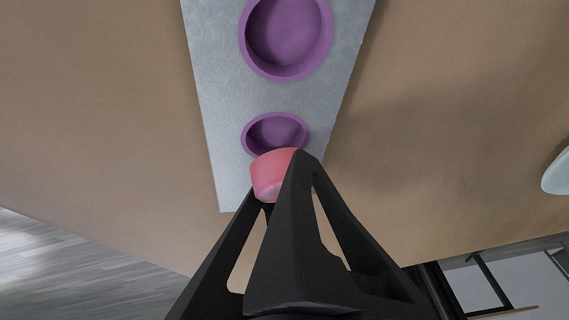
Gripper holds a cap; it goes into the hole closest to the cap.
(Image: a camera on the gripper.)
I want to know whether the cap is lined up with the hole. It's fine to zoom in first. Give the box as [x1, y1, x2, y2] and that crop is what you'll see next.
[230, 110, 330, 210]
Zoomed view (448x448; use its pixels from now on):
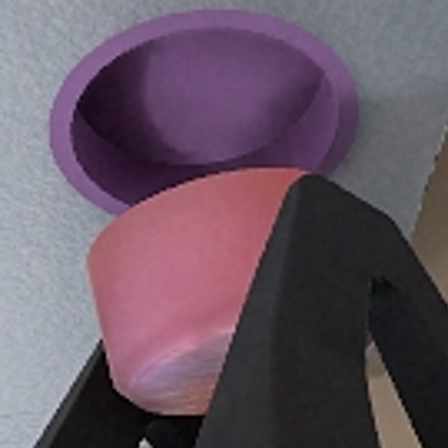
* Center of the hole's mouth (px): (206, 131)
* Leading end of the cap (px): (217, 239)
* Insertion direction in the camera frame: [-0.13, -0.75, 0.65]
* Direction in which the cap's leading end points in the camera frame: [-0.27, -0.85, 0.45]
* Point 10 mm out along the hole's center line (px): (214, 189)
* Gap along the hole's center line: 11.9 mm
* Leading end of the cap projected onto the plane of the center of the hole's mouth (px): (207, 170)
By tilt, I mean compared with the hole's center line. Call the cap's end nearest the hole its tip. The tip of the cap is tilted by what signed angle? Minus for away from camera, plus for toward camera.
+14°
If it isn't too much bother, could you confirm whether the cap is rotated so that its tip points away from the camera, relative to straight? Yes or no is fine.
No
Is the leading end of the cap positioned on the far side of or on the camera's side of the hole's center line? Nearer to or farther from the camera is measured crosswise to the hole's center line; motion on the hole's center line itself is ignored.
Far side
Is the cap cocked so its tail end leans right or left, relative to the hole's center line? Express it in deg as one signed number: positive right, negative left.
8
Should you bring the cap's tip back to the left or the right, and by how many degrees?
The right, 8°
